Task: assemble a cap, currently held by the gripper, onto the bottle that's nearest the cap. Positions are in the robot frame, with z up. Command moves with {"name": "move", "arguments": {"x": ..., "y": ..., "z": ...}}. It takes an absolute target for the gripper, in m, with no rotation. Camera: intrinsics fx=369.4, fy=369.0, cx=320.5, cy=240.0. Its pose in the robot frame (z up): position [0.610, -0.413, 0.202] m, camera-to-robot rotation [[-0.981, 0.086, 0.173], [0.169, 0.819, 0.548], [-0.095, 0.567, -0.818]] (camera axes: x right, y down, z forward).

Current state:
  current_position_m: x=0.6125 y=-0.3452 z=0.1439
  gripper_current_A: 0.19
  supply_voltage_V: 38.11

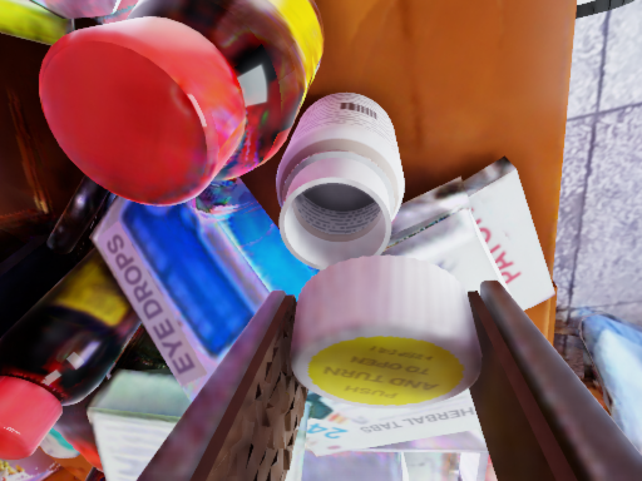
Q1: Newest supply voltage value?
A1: 38.11 V

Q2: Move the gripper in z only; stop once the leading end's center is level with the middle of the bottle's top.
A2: {"name": "move", "arguments": {"x": 0.6125, "y": -0.3452, "z": 0.1185}}
